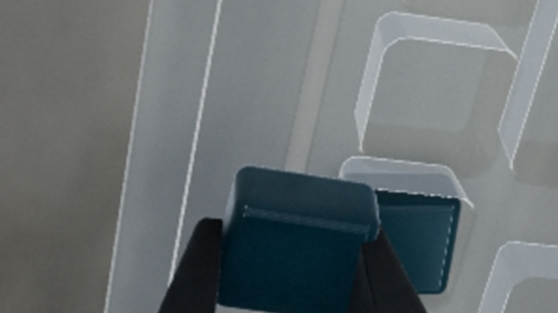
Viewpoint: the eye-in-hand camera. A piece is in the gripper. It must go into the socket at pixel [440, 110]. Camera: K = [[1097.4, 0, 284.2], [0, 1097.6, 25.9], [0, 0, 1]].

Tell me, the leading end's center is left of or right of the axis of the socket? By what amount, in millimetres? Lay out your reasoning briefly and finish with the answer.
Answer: Leading end at (292, 220), socket at (440, 110)
Gap along the axis ≈ 15.2 mm
Pushed straight in, it lands at (282, 163)
Its miss has a component of 165.8 px left
Scale that way ≈ 6.34 px/mm
Offset = 165.8 / 6.34 = 26.2 mm
=> Left, 26.2 mm

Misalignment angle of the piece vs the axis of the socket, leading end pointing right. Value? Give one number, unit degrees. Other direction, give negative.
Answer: 6

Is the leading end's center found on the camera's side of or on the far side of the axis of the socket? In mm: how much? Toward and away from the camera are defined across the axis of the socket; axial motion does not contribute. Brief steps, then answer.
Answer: Leading end at (292, 220), socket at (440, 110)
Gap along the axis ≈ 15.2 mm
Pushed straight in, it lands at (282, 163)
Its miss has a component of 6.7 px away from the camera
Scale that way ≈ 5.36 px/mm
Offset = 6.7 / 5.36 = 1.2 mm
=> Far side, 1.2 mm

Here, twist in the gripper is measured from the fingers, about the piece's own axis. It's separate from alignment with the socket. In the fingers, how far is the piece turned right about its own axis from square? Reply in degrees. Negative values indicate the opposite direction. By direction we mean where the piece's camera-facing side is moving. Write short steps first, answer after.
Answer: Across its leading end, its midline runs from (224, 210) to (359, 230)
Square in the fingers, that would run from (223, 215) to (360, 225)
So it's rolled about 6° right
=> 6

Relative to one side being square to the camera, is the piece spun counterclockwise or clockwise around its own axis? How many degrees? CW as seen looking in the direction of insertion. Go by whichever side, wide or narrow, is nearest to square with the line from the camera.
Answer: Clockwise, 14°

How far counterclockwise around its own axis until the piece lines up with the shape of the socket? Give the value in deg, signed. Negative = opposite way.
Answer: 1
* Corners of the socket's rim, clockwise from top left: (388, 35), (527, 54), (487, 179), (355, 164)
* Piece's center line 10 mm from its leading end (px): (294, 270)
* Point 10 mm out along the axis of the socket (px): (454, 144)
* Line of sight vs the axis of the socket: 33°
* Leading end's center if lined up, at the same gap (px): (463, 163)
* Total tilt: 8°
